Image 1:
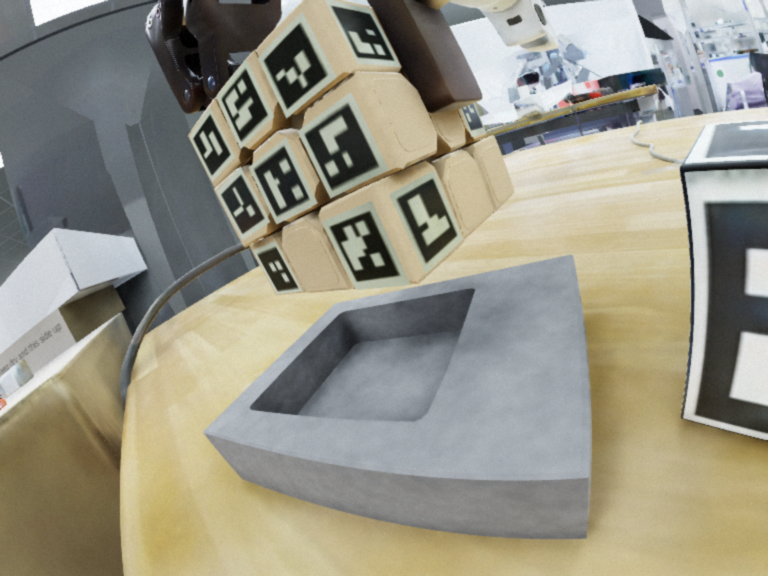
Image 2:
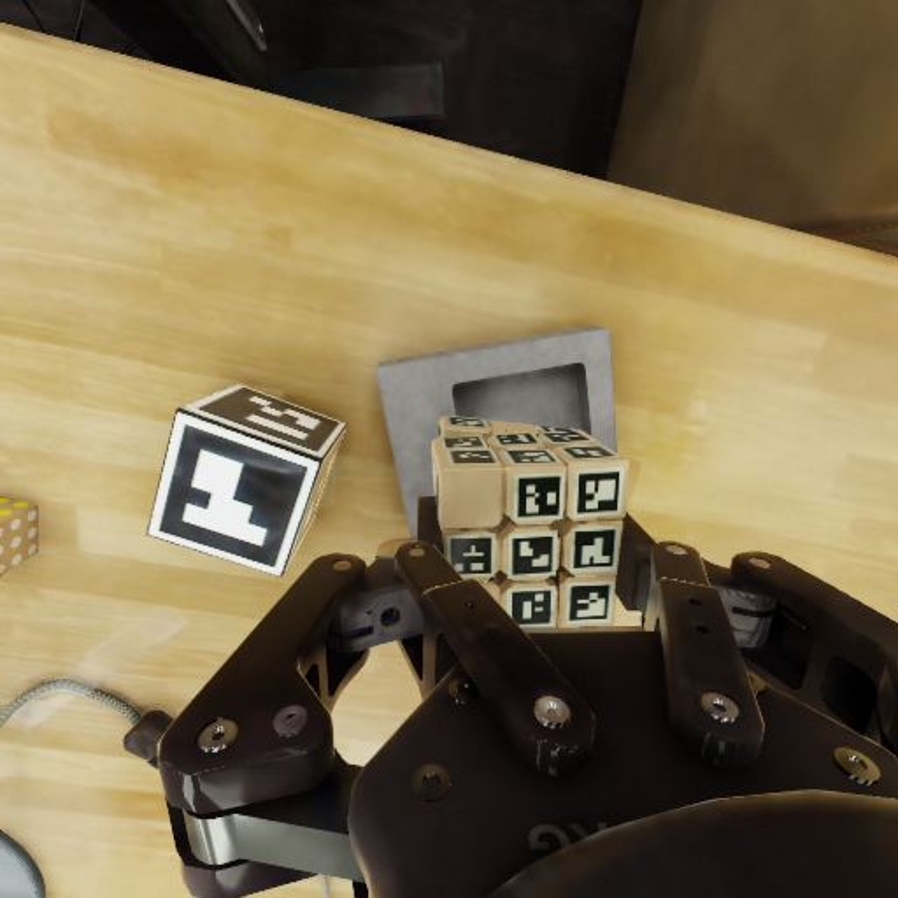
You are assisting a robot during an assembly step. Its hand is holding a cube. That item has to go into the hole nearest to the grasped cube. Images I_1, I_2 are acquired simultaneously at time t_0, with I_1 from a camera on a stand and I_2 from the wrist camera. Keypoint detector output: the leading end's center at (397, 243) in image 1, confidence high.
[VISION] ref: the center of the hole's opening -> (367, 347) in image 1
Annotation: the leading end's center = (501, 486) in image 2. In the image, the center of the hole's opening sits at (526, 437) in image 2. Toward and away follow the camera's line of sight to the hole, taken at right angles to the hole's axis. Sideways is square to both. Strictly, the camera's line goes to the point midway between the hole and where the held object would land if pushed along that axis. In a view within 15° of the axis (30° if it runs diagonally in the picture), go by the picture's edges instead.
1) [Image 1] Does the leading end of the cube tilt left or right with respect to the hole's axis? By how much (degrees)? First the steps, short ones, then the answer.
Leading end at (397, 243)
50 mm back along its center line: (325, 81)
If it were straight, that would be at (327, 80)
The difference has a component of 2.8 px left
At about 3.68 px/mm, that's 2.8 / 3.68 = 0.8 mm
Its rear end leans asin(0.8 / 50) = 1° that way, so its leading end points right
Answer: Right, 1°
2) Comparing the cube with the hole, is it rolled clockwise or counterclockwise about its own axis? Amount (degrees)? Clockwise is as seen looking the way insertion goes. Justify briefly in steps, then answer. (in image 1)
Across its leading end, its midline runs from (337, 256) to (486, 227)
Matched to the hole, that would run from (323, 266) to (494, 216)
So it's rolled about 15° clockwise
Answer: Clockwise, 15°
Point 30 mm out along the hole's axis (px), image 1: (324, 259)
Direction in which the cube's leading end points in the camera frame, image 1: [0.39, 0.87, 0.31]
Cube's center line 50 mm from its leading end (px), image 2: (525, 544)
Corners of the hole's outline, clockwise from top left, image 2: (450, 384), (586, 361), (595, 486), (470, 506)
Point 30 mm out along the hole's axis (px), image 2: (540, 458)
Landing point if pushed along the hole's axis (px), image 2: (493, 466)
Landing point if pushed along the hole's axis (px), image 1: (428, 321)
